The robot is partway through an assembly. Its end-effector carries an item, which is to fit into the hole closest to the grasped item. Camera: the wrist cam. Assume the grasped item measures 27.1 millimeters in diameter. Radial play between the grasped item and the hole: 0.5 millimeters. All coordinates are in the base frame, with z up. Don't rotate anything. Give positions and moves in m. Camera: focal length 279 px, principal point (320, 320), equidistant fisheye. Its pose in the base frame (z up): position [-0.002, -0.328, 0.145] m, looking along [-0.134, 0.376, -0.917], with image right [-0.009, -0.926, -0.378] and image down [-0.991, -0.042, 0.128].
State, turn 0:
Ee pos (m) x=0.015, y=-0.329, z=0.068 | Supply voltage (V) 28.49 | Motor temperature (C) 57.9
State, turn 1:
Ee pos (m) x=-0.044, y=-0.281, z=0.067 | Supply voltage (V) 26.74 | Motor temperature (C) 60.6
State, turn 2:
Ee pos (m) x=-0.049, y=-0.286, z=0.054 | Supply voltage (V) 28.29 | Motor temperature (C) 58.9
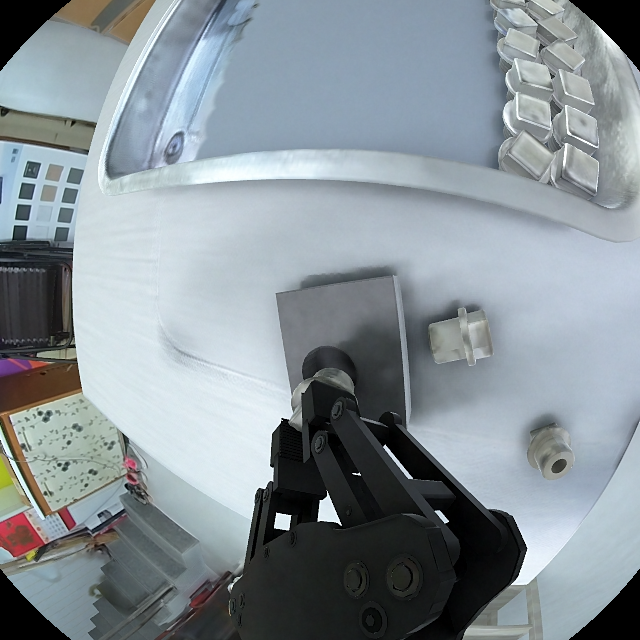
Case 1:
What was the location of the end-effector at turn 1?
x=-0.044, y=-0.281, z=0.067

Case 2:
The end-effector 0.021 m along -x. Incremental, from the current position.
x=-0.021, y=0.000, z=0.000

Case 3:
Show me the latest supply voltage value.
28.29 V
